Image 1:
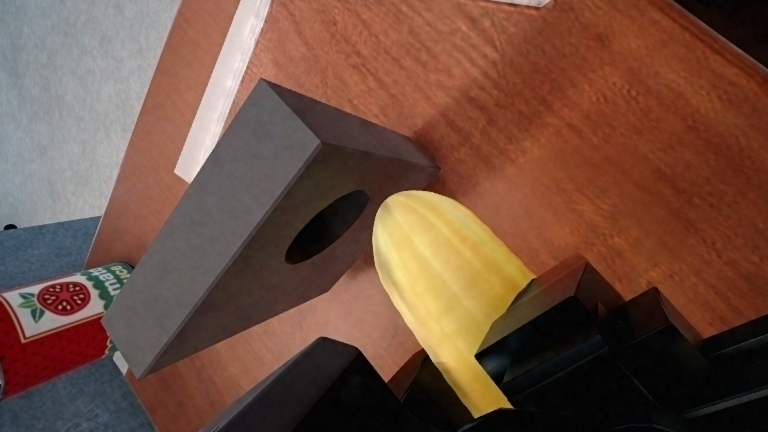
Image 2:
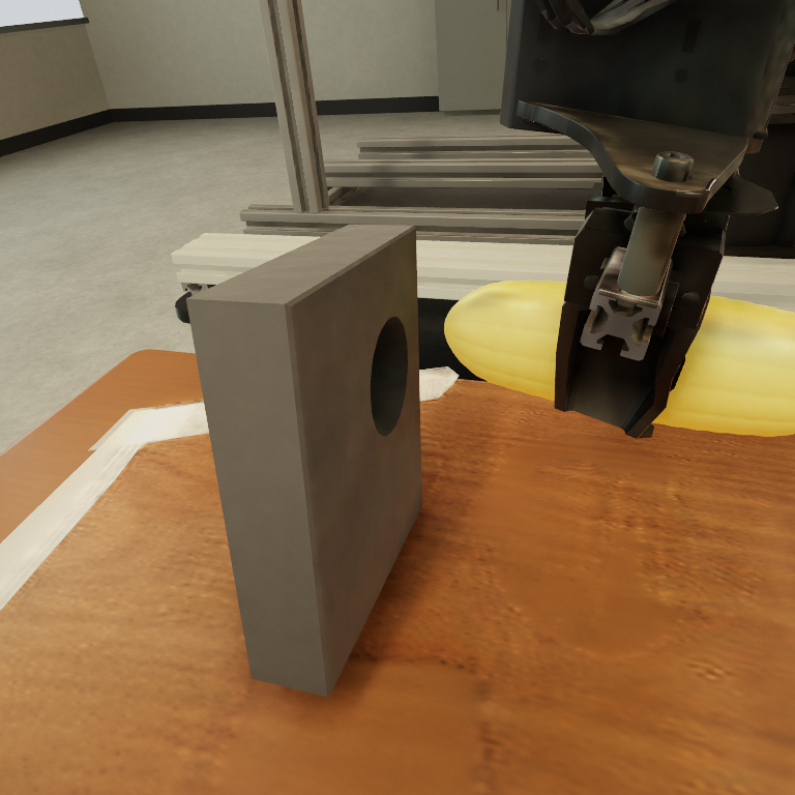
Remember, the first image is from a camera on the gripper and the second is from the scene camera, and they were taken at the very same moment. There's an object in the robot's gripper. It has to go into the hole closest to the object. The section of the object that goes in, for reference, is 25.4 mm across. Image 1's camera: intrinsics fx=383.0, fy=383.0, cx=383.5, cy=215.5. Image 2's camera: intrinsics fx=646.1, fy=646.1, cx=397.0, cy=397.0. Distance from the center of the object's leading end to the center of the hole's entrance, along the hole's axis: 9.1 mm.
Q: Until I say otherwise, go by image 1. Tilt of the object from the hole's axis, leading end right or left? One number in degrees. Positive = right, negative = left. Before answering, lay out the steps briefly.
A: Leading end at (386, 199)
30 mm back along its center line: (471, 299)
If it were straight, that would be at (478, 295)
The difference has a component of 6.5 px left
At about 4.49 px/mm, that's 6.5 / 4.49 = 1.4 mm
Its tail end leans asin(1.4 / 30) = 3° that way, so its leading end points right
Final answer: 3

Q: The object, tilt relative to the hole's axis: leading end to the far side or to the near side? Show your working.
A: If it were straight, the object would be seen about 75° from end-on
It's seen about 80° from end-on
Its tail end leans 80 - 75 = 5° to the far side, so its leading end points to the near side
Final answer: Near side

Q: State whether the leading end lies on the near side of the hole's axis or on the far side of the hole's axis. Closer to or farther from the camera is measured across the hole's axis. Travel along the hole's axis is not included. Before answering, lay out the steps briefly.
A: Image 1: leading end at (386, 199), hole at (329, 227)
Image 2: leading end at (445, 323), hole at (390, 376)
Let g be the gap along the axis, d the offset away from image 1's camera, and s the offset to the right in image 1
s ≈ 15.7 mm
In image 1 it looks 3.8 mm out along the axis: 0.95 g + 0.3 d - 0.02 s = 3.8
In image 2 it looks -15.1 mm across the axis (down is positive): 1.0 d - 0.02 s = -15.1
Solving: g = 9.0 mm, d = -14.8 mm
Final answer: Near side
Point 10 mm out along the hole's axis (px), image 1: (352, 254)
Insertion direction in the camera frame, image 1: [-0.66, -0.71, 0.23]
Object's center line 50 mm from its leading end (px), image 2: (644, 353)
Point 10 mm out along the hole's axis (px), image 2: (430, 379)
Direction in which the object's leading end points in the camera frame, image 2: [-0.93, -0.18, 0.33]
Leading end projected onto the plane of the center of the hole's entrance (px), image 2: (412, 321)
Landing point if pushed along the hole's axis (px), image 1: (362, 173)
